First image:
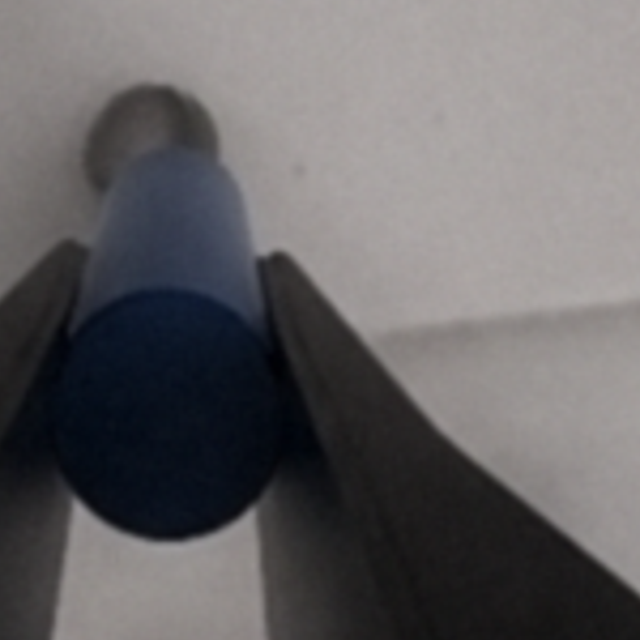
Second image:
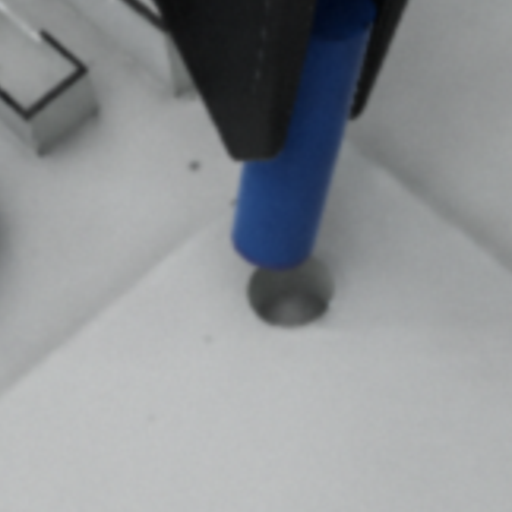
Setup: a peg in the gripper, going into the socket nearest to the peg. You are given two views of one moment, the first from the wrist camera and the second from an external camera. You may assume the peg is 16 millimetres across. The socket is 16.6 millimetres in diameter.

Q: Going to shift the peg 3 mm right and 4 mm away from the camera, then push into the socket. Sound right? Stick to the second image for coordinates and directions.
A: No. That move goes the wrong way. Swing the peg's rear end 12° left and 8° towards the camera, pivoting on its leading end. Move the peg 3 mm right and 4 mm towards the camera. Then slide it straight in.
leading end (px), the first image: (175, 219)
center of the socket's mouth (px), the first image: (152, 154)
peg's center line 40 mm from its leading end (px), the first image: (168, 359)
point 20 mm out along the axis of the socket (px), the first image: (194, 194)
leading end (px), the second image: (272, 239)
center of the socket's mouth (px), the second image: (290, 289)
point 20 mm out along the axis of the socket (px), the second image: (286, 228)
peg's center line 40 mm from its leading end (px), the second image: (310, 58)
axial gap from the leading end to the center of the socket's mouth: 12 mm
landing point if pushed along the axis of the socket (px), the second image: (276, 274)
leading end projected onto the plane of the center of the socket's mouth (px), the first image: (151, 193)
